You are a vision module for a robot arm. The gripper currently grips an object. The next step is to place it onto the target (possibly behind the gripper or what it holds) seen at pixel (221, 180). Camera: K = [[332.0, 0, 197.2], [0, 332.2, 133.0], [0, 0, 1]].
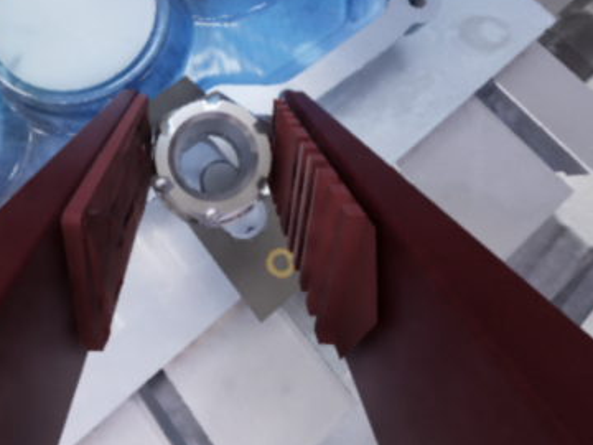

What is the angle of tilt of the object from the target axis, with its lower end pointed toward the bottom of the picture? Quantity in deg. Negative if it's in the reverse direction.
-4

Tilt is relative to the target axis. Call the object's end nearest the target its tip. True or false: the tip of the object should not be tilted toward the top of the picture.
True
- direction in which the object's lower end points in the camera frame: [0.01, 0.16, 0.99]

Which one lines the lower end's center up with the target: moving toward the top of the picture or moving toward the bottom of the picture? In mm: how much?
down, 2.1 mm
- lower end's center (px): [209, 164]

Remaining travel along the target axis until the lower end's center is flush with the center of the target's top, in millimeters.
Can't tell exactly when looking along the axis: roughly 25 to 37 mm. A look from the side would help.
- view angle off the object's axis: 4°
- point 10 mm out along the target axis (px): [222, 177]
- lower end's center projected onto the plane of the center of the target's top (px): [207, 174]
